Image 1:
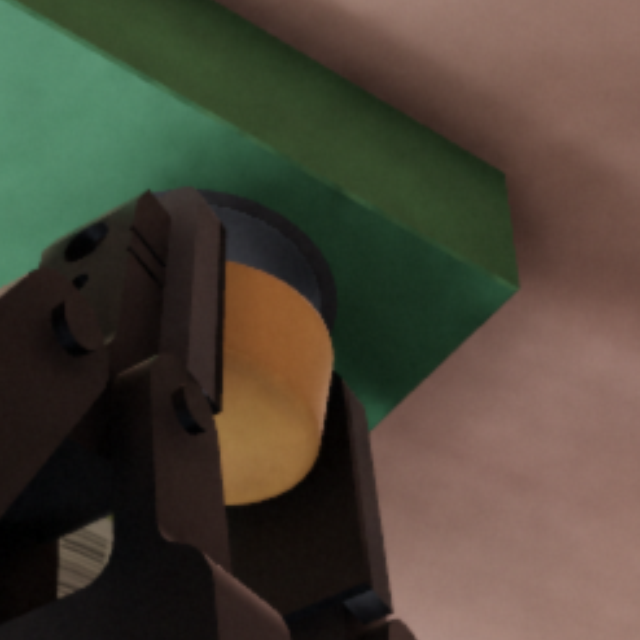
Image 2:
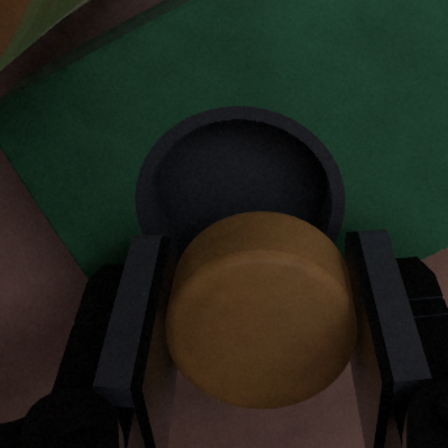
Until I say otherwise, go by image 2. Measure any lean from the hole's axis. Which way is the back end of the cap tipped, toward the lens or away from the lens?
Toward the lens
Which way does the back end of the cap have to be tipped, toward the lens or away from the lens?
Away from the lens
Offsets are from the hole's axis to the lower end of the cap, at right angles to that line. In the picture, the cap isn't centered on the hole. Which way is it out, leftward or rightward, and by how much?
Rightward, 4 mm
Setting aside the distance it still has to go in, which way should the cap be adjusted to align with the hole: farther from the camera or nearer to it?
Nearer
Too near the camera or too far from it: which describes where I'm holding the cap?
Too far from it.
